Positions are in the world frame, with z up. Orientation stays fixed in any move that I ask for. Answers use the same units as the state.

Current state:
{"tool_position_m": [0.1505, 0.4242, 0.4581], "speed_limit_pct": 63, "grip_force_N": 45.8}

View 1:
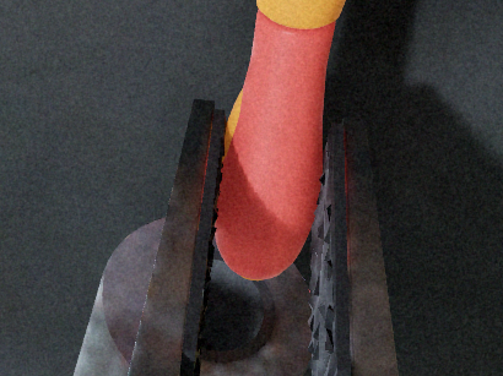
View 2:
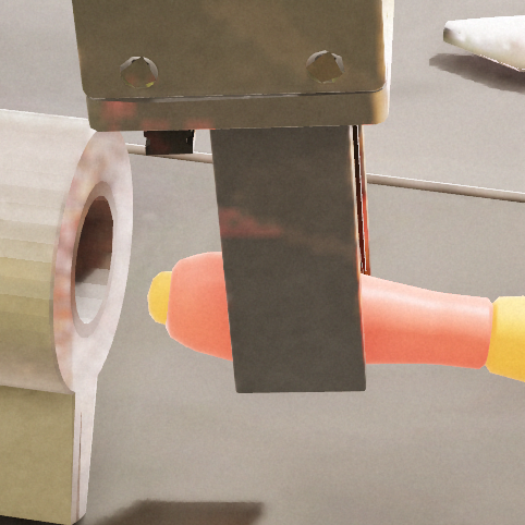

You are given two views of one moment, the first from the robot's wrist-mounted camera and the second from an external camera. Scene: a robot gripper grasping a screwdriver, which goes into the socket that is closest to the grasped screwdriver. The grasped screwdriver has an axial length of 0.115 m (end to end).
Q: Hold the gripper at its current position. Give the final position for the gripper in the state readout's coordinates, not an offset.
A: [0.1505, 0.4242, 0.4581]
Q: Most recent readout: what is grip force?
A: 45.8 N
